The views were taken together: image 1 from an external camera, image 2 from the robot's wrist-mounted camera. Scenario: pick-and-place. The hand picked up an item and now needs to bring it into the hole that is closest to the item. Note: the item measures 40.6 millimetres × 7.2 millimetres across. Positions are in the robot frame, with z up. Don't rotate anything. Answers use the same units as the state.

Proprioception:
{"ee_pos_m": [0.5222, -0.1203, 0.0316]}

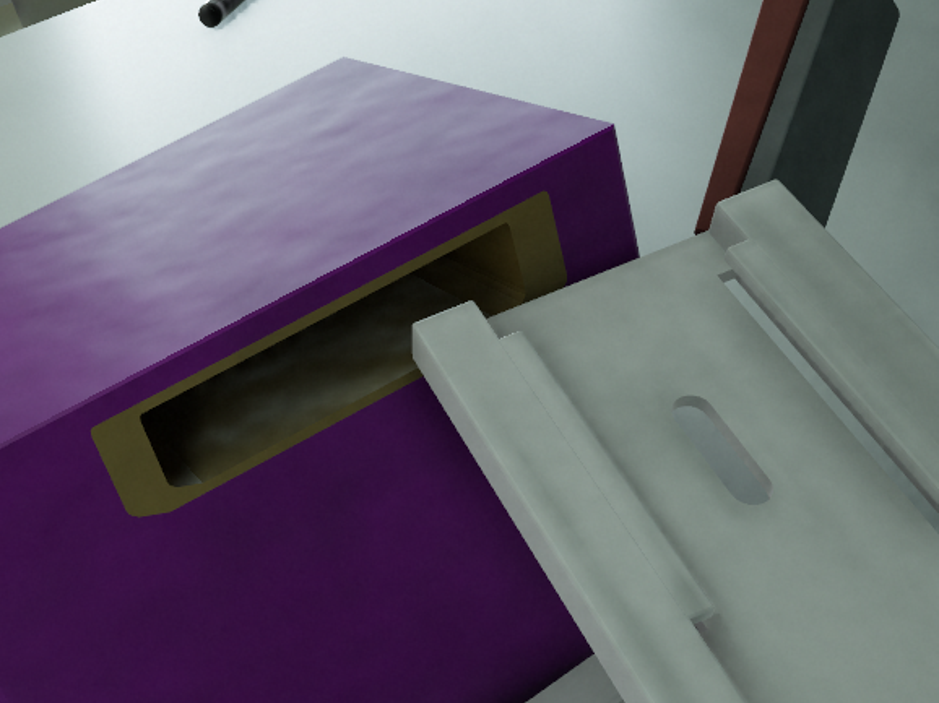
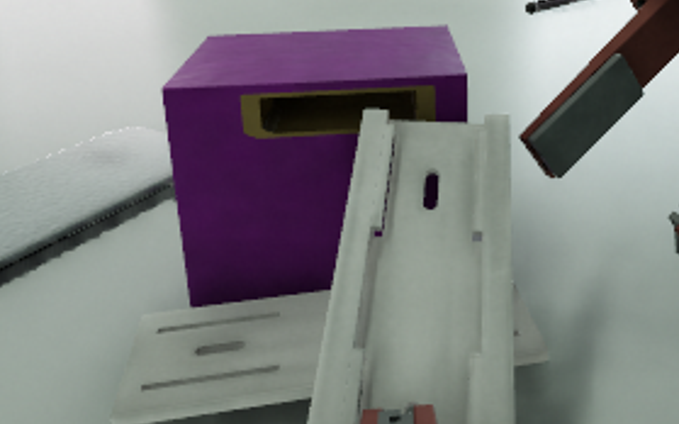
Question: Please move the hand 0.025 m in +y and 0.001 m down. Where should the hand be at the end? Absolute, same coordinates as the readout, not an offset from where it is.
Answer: [0.5222, -0.0953, 0.0306]
